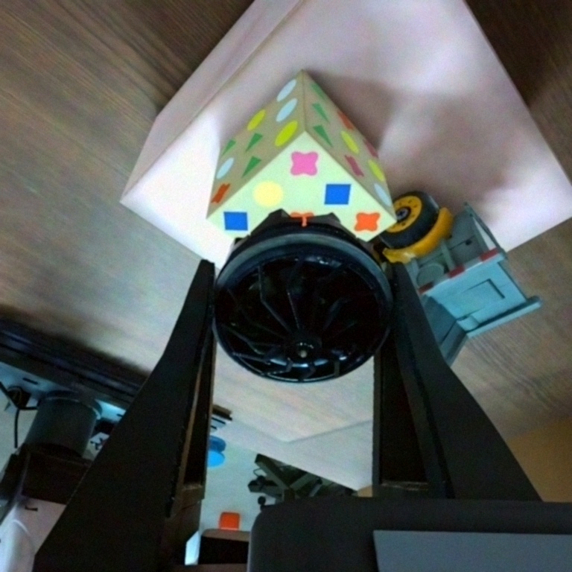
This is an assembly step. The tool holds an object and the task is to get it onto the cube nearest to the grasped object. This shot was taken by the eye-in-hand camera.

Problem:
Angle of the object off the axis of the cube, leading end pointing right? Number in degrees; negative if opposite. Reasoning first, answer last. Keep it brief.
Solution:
Leading end at [300, 275]
30 mm back along its center line: [303, 334]
If it were straight, that would be at [303, 351]
The difference has a component of 1.2 px right
At about 3.69 px/mm, that's 1.2 / 3.69 = 0.3 mm
Its back end leans asin(0.3 / 30) = 1° that way, so its leading end points left
=> -1
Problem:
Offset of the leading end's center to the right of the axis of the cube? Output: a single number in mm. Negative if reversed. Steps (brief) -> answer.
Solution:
Leading end at [300, 275], cube at [301, 221]
Gap along the axis ≈ 40.2 mm
Pushed straight on, it lands at [298, 202]
Its miss has a component of 2.5 px left
Scale that way ≈ 2.53 px/mm
Offset = 2.5 / 2.53 = 1.0 mm
=> -1.0
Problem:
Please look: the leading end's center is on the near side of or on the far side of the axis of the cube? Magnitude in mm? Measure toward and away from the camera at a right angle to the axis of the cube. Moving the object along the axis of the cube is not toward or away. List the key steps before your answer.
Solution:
Leading end at [300, 275], cube at [301, 221]
Gap along the axis ≈ 40.2 mm
Pushed straight on, it lands at [298, 202]
Its miss has a component of 19.8 px to the near side
Scale that way ≈ 2.06 px/mm
Offset = 19.8 / 2.06 = 9.6 mm
=> 9.6 mm to the near side
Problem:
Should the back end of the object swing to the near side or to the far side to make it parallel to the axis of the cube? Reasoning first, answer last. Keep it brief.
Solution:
If it were straight, the object would be seen about 45° from end-on
It's seen about 32° from end-on
Its back end leans 45 - 32 = 13° to the near side, so its leading end points to the far side
=> far side
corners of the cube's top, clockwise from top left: [204, 221], [306, 129], [398, 222], [298, 289]
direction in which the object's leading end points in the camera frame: [0.00, -0.55, 0.84]
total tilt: 13°
